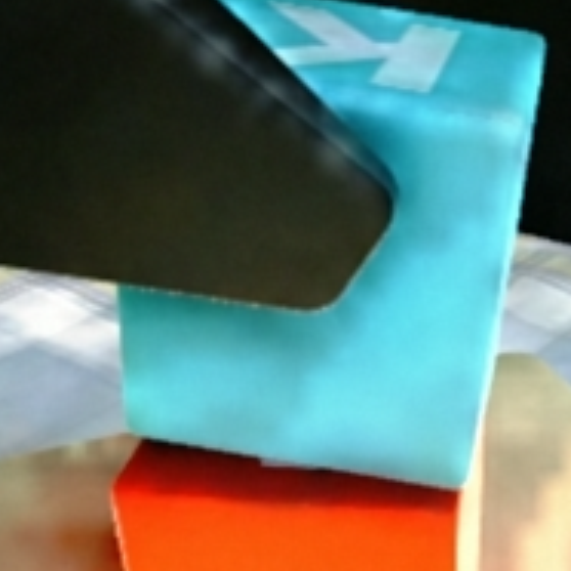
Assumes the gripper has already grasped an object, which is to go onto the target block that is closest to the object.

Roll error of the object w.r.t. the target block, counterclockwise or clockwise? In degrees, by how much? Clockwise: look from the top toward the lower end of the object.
clockwise, 1°
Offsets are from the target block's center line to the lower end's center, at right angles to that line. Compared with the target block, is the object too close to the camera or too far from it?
Too far
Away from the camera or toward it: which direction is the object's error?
Away from the camera.
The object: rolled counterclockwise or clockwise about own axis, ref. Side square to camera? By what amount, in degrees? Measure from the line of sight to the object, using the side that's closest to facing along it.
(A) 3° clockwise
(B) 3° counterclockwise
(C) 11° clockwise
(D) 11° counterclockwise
C
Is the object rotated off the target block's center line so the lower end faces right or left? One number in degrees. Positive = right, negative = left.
-6
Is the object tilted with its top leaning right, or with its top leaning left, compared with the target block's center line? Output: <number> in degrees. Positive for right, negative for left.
+6
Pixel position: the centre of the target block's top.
[317, 408]
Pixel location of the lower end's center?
[332, 380]
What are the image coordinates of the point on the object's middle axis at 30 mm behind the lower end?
[352, 50]
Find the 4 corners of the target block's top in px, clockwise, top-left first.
[207, 326], [486, 344], [460, 515], [102, 489]
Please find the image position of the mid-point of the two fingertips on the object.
[396, 180]
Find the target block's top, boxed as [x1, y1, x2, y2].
[102, 326, 486, 515]
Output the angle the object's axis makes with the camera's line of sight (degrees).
59°
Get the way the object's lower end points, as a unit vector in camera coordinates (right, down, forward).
[-0.13, 0.81, 0.57]
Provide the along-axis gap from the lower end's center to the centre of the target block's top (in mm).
1.5 mm
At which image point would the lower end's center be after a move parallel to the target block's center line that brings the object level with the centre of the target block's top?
[332, 394]
